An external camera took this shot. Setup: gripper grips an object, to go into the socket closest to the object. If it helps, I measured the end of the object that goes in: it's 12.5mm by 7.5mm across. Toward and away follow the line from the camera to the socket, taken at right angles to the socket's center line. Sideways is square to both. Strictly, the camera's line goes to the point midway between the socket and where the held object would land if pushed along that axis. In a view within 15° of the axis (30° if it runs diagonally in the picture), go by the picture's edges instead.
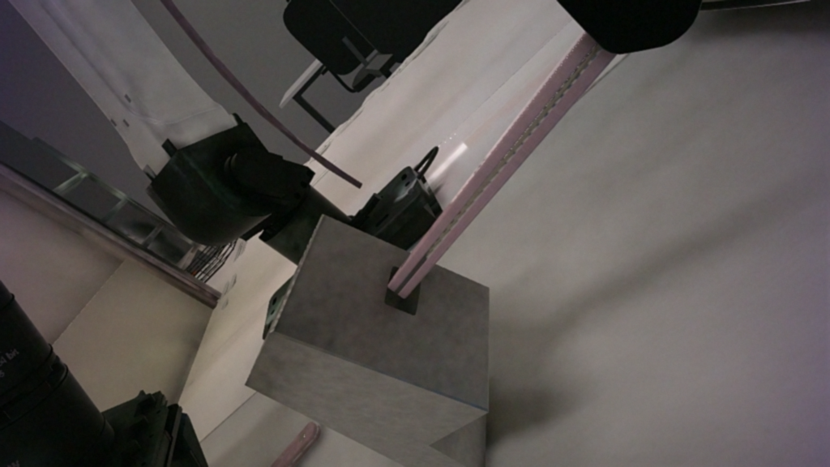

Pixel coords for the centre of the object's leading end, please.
[399, 286]
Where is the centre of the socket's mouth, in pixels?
[403, 289]
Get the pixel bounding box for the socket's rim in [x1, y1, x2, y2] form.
[383, 264, 422, 316]
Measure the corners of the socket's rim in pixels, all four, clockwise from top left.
[392, 264], [422, 277], [415, 316], [383, 303]
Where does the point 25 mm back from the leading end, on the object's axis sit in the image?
[432, 245]
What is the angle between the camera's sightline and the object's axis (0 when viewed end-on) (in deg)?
40
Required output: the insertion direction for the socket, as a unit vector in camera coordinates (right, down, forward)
[-0.44, 0.60, 0.67]
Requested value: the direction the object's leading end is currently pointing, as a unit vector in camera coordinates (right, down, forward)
[-0.44, 0.59, 0.68]
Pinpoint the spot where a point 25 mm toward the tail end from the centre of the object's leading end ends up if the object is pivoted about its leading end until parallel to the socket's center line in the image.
[433, 245]
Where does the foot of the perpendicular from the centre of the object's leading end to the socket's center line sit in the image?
[404, 289]
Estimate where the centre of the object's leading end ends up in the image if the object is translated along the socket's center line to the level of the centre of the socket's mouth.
[399, 286]
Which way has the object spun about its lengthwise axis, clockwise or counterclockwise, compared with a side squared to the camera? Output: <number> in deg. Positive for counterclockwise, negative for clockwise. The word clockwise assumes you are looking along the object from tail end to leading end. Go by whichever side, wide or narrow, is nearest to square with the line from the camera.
6
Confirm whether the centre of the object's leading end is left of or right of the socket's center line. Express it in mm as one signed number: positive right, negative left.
-2.0
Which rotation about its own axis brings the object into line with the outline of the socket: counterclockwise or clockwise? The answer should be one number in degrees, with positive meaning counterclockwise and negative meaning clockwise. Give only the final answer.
16
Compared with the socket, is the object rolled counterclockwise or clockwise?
clockwise
